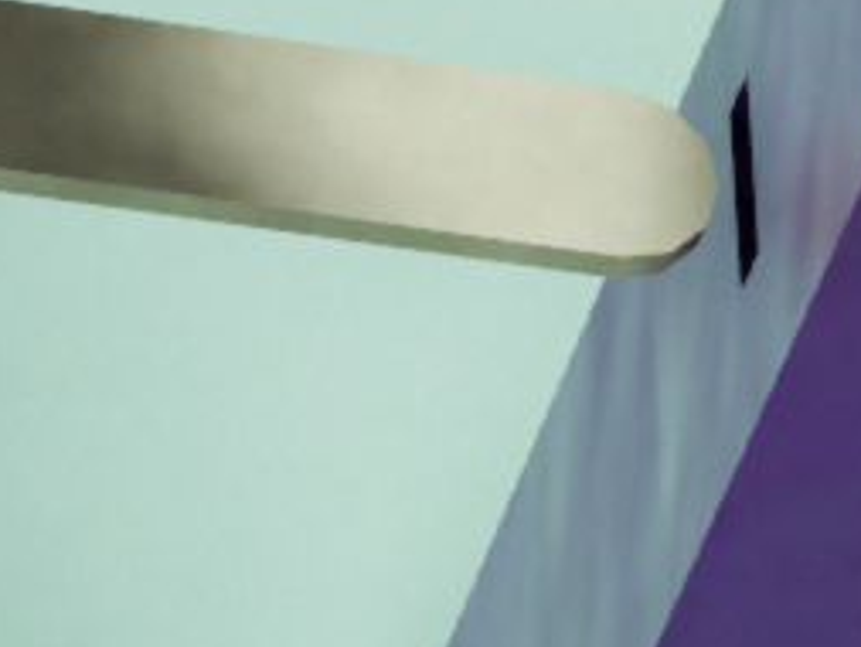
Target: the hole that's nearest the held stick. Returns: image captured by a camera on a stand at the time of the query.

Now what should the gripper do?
Roll the held stick 5° counterclockwise, as seen from its rear end. Move the held stick 0.9 mm up in the image and 3.2 mm away from the camera. Then guide it straight in.

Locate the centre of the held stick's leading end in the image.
(713, 196)

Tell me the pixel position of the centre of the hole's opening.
(743, 182)

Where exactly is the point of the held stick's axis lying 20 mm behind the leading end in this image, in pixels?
(310, 139)

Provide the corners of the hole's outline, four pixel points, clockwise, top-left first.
(746, 73), (758, 252), (740, 292), (729, 113)

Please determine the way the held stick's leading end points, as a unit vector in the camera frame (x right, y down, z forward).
[0.95, 0.15, 0.29]

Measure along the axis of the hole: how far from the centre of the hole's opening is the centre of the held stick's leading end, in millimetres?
2.2 mm

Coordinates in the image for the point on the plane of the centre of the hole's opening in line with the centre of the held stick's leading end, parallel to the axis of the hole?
(757, 202)
